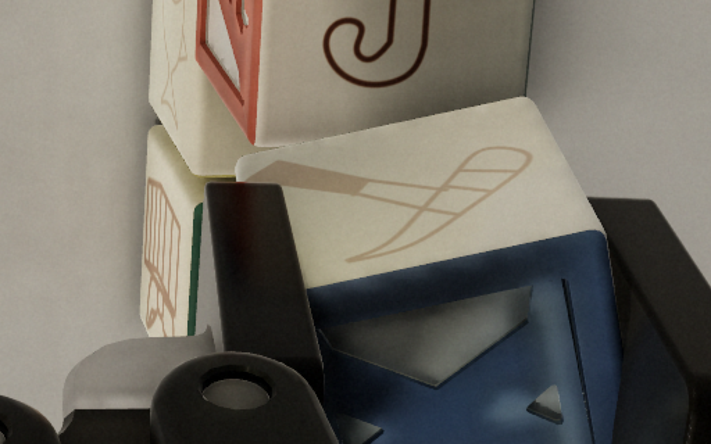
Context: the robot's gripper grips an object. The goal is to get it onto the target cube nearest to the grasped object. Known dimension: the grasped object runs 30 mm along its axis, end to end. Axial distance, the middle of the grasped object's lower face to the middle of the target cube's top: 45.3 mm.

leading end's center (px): [407, 252]
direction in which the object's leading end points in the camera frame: [-0.04, -0.35, 0.94]

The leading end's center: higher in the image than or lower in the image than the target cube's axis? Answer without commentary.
higher

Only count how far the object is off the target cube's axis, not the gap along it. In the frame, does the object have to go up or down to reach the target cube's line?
It has to go down in the frame.

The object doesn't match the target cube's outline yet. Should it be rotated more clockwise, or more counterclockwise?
It should be rotated more clockwise.

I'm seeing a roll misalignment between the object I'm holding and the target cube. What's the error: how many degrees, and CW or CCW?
15° CCW
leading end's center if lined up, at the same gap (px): [432, 268]

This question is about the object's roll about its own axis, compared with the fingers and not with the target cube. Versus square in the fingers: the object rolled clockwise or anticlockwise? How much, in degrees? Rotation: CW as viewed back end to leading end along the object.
anticlockwise, 15 degrees
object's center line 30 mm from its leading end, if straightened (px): [519, 394]
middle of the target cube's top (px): [311, 119]

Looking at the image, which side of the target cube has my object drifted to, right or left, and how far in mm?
Left, 3 mm

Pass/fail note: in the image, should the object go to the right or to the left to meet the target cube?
To the right

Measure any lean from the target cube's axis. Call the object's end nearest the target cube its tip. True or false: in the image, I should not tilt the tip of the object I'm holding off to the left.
False

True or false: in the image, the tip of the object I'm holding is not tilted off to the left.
True
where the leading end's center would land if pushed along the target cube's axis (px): [290, 106]
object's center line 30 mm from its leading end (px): [460, 414]

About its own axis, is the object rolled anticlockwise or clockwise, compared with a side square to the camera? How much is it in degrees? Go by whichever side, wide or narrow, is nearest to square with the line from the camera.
clockwise, 6 degrees
